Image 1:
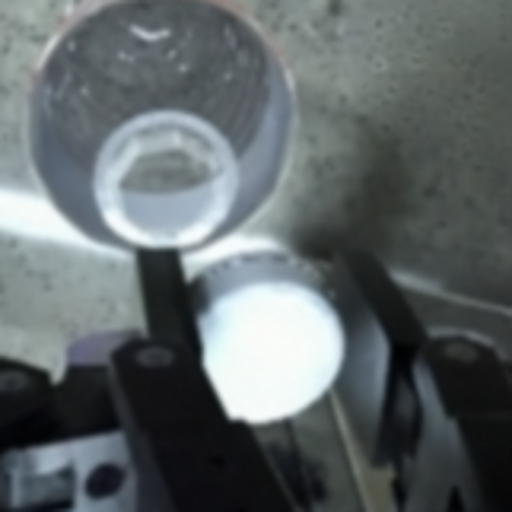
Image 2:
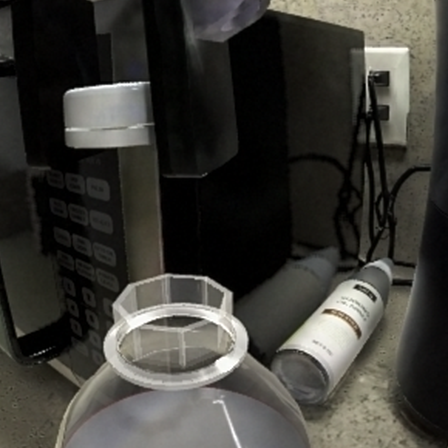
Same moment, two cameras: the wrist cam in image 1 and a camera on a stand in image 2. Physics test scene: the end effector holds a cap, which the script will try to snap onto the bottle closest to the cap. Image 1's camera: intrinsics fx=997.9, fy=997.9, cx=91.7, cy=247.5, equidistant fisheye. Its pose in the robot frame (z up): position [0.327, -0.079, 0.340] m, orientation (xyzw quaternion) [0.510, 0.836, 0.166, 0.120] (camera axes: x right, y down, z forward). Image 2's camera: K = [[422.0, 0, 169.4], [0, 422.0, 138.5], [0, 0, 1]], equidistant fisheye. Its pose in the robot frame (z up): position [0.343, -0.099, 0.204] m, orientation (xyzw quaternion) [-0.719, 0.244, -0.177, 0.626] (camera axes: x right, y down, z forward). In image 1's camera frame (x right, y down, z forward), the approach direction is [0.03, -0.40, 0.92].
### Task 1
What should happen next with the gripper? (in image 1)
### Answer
Tilt the cap's rear end 3° left and 3° toward the camera, pivoting on its leading end. Move the cap 11.0 mm left and 14.3 mm toward the camera. Then slide it straight on.
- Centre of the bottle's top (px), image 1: [167, 197]
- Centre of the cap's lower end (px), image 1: [252, 321]
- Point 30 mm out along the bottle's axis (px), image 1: [174, 262]
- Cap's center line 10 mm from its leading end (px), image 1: [263, 352]
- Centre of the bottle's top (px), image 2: [172, 299]
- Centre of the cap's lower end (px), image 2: [133, 139]
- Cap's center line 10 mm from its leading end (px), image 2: [129, 92]
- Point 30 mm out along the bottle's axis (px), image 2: [163, 144]
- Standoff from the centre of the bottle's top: 28.5 mm
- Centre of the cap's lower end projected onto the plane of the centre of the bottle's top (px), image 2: [142, 263]
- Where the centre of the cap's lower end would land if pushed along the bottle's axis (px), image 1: [236, 253]
